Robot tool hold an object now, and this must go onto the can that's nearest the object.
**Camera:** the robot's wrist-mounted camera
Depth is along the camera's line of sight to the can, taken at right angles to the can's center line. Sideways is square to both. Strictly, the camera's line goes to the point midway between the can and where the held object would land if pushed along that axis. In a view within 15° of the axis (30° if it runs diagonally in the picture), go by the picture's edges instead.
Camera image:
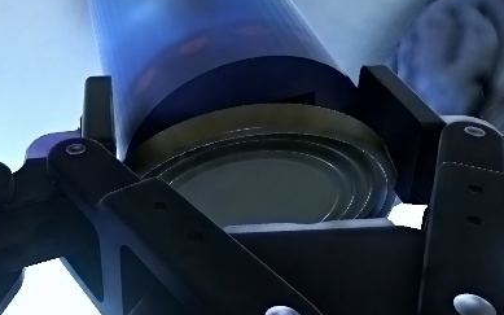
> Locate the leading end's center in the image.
(246, 195)
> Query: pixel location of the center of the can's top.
(248, 160)
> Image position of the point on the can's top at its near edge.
(211, 70)
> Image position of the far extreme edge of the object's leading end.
(274, 254)
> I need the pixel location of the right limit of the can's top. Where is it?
(368, 112)
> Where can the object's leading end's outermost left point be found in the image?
(115, 227)
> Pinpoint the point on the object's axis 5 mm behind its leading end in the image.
(249, 212)
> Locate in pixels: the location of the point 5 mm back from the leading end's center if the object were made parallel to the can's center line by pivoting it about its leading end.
(252, 210)
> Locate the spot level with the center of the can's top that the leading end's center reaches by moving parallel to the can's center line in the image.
(230, 156)
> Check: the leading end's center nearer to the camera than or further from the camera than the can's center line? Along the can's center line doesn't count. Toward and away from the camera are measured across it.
nearer
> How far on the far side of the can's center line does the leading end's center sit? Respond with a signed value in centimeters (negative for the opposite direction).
-0.45
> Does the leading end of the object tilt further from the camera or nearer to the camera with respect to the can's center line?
nearer
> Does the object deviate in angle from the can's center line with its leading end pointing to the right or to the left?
right
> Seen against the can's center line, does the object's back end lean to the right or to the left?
left
